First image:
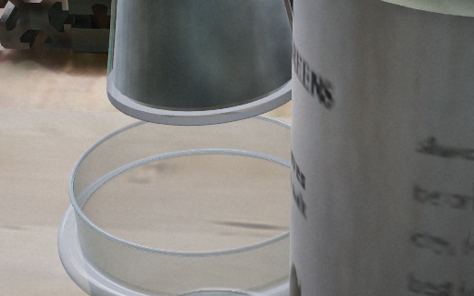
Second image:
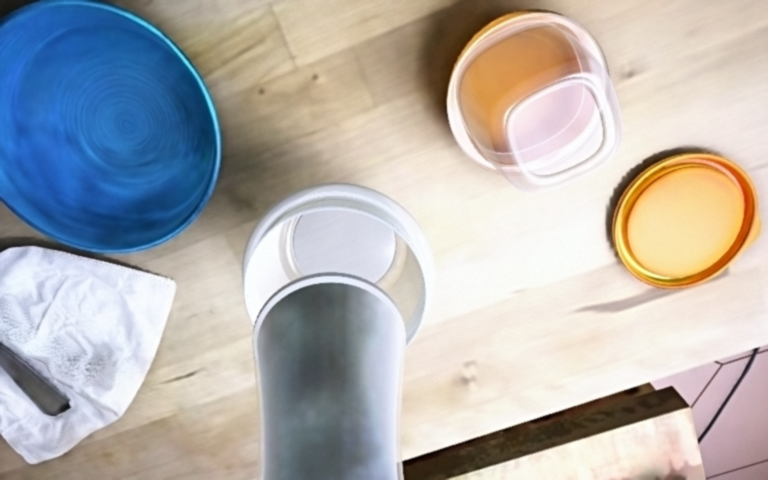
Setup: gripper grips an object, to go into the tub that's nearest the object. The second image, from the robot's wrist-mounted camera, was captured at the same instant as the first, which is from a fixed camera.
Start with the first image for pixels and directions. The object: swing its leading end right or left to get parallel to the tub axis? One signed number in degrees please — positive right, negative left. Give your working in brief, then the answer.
Leading end at (207, 83)
20 mm back along its center line: (201, 23)
If it were straight, that would be at (204, 25)
The difference has a component of 3.3 px left
At about 3.3 px/mm, that's 3.3 / 3.3 = 1.0 mm
Its tail end leans asin(1.0 / 20) = 3° that way, so its leading end points right
Answer: -3
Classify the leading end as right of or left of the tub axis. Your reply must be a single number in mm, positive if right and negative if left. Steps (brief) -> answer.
Leading end at (207, 83), tub at (203, 176)
Gap along the axis ≈ 31.1 mm
Pushed straight in, it lands at (210, 169)
Its miss has a component of 7.6 px right
Scale that way ≈ 3.13 px/mm
Offset = 7.6 / 3.13 = 2.4 mm
Answer: 2.4
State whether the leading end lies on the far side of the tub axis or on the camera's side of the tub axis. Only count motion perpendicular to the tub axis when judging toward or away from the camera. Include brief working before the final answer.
The first image: leading end at (207, 83), tub at (203, 176)
The second image: leading end at (330, 339), tub at (335, 296)
Let g be the gap along the axis, d the offset away from the first image's camera, and s the offset to the right in the first image
s ≈ 2.4 mm
In the first image it looks 28.5 mm out along the axis: 0.85 g + 0.53 d = 28.5
In the second image it looks 0.8 mm across the axis (right is positive): 0.65 d - 0.76 s = 0.8
Solving: g = 31.0 mm, d = 4.0 mm
Answer: far side
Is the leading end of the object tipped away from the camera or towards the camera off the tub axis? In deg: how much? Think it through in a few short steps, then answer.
Leading end at (207, 83)
20 mm back along its center line: (201, 23)
If it were straight, that would be at (204, 25)
The difference has a component of 2.5 px away from the camera
At about 1.45 px/mm, that's 2.5 / 1.45 = 1.7 mm
Its tail end leans asin(1.7 / 20) = 5° that way, so its leading end points towards the camera
Answer: 5° towards
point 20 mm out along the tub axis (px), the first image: (200, 121)
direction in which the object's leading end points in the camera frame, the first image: [0.08, 0.90, 0.44]
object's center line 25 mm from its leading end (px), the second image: (330, 376)
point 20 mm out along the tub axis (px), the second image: (332, 316)
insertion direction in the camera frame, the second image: [-0.01, -0.34, 0.94]
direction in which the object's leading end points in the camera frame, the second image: [-0.10, -0.38, 0.92]
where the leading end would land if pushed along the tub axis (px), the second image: (335, 305)
